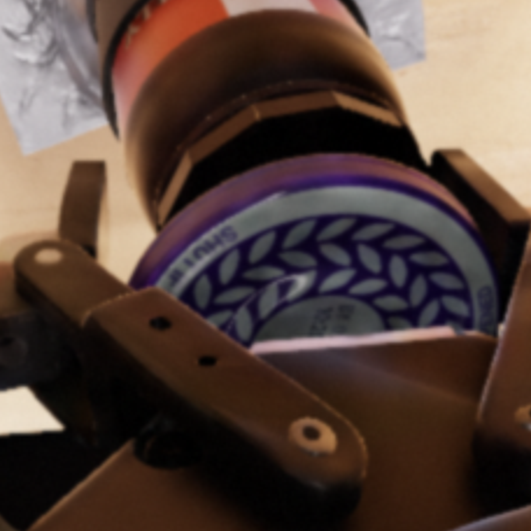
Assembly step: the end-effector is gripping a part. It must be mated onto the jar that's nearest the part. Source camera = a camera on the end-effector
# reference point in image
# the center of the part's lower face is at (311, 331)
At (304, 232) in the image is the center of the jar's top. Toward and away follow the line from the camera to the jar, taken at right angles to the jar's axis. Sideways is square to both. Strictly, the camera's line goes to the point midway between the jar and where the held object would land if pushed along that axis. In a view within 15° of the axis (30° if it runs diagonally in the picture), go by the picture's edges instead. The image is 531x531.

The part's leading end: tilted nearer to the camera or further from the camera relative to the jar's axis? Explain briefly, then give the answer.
If it were straight, the part would be seen about 49° from end-on
It's seen about 38° from end-on
Its rear end leans 49 - 38 = 11° nearer to the camera, so its leading end points further from the camera
So: Further
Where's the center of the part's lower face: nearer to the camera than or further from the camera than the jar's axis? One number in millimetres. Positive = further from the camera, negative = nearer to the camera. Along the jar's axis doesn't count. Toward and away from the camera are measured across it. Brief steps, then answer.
Leading end at (311, 331), jar at (304, 232)
Gap along the axis ≈ 31.8 mm
Pushed straight on, it lands at (271, 221)
Its miss has a component of 22.6 px nearer to the camera
Scale that way ≈ 3.61 px/mm
Offset = 22.6 / 3.61 = 6.3 mm
So: -6.3
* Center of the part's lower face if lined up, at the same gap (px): (347, 341)
